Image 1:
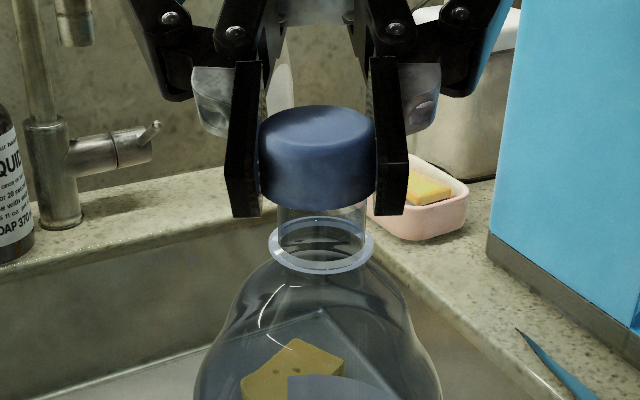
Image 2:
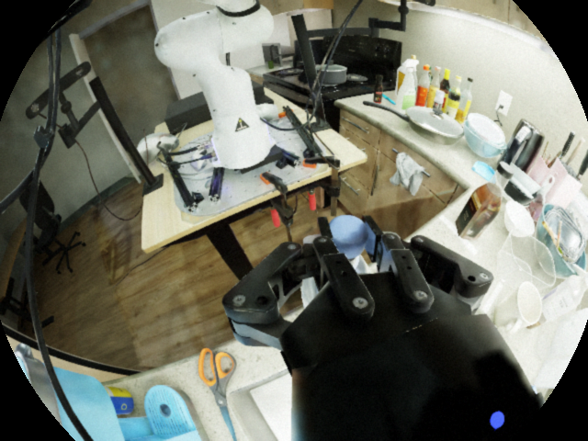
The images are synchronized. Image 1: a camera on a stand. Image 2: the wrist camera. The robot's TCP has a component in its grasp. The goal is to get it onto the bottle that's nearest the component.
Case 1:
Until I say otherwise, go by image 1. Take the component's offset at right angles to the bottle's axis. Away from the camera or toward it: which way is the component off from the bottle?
toward
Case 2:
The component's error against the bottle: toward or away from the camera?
Toward
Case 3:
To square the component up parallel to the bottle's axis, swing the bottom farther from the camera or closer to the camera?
Closer
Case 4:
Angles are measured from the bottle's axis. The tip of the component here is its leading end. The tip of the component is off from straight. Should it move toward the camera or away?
toward
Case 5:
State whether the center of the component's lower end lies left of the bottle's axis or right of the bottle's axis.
Left
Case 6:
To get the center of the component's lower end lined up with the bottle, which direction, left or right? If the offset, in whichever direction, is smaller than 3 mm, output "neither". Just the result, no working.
neither
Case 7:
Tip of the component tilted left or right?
Right
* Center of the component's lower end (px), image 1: (318, 180)
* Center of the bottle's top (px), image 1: (321, 238)
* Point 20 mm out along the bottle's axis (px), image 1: (322, 173)
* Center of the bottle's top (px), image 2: (342, 257)
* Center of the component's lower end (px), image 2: (345, 241)
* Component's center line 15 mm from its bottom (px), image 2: (348, 229)
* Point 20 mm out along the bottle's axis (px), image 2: (344, 244)
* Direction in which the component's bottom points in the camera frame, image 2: [0.06, 0.66, 0.75]
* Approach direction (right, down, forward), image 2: [0.10, 0.62, 0.78]
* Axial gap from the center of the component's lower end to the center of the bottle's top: 19.3 mm
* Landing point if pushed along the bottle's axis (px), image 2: (343, 253)
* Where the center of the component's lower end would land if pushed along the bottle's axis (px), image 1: (316, 244)
